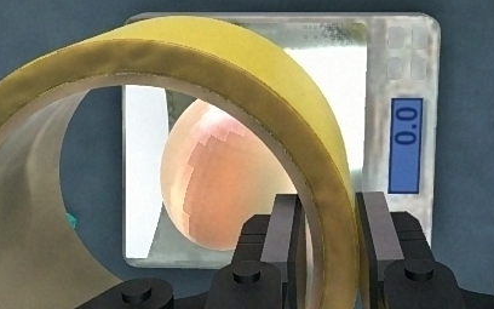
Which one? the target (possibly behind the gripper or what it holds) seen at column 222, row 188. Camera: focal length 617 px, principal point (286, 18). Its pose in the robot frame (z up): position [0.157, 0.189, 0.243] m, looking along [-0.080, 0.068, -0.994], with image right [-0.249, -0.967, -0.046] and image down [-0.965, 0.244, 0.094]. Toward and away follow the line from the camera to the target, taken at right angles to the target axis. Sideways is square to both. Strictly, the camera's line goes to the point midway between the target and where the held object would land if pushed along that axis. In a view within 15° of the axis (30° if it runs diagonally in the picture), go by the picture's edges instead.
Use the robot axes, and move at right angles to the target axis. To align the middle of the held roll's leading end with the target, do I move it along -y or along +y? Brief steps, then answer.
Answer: Move right ≈ 12.0 mm, along [-0.65, -0.76, 0.00]
Move farther from the camera ≈ -0.7 mm, along [-0.76, 0.65, 0.00]
y: 12.0 × -0.76 + -0.7 × 0.65 = -9.6 mm
So: -y
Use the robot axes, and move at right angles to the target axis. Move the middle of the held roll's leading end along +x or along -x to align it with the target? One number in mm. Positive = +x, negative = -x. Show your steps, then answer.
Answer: Move right ≈ 12.0 mm, along [-0.65, -0.76, 0.00]
Move farther from the camera ≈ -0.7 mm, along [-0.76, 0.65, 0.00]
x: 12.0 × -0.65 + -0.7 × -0.76 = -7.3 mm
So: -7.3
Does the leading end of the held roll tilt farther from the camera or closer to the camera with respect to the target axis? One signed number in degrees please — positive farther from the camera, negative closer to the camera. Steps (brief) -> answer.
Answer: If it were straight, the held roll would be seen about 23° from end-on
It's seen about 24° from end-on
Its tail end leans 24 - 23 = 1° farther from the camera, so its leading end points closer to the camera
So: -1
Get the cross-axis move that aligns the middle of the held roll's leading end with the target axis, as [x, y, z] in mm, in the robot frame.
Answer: [-7.3, -9.5, 0.0]
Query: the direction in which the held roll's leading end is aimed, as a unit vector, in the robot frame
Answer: [0.01, -0.01, -1.00]
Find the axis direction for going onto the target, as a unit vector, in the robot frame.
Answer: [0.00, 0.00, -1.00]
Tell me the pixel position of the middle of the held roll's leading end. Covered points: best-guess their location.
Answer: (185, 177)
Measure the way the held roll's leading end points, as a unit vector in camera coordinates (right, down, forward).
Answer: [0.06, -0.10, 0.99]
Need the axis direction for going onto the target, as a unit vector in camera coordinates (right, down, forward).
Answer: [0.05, -0.09, 0.99]
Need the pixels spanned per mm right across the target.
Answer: 3.1
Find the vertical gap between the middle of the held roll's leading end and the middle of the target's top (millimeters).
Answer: 3.7
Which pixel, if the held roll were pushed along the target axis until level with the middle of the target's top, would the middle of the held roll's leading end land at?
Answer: (188, 173)
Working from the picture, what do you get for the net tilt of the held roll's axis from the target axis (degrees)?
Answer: 1
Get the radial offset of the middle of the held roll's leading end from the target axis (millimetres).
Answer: 12.0
